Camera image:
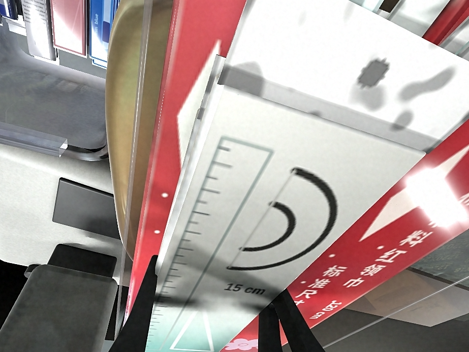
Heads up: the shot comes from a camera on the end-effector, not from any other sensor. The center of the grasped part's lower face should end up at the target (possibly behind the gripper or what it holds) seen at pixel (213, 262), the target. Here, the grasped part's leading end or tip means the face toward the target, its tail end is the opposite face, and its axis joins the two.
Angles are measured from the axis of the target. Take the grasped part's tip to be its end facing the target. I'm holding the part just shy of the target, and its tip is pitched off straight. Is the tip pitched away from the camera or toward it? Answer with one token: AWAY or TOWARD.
AWAY
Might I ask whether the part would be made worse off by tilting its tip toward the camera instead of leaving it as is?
No
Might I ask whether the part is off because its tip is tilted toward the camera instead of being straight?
No
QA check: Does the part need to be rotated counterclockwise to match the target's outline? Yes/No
Yes
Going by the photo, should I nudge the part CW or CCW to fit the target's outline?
Nudge it 2° CCW.
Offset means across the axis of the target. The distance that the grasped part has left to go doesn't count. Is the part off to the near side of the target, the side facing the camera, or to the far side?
near
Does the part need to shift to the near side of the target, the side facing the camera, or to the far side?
far
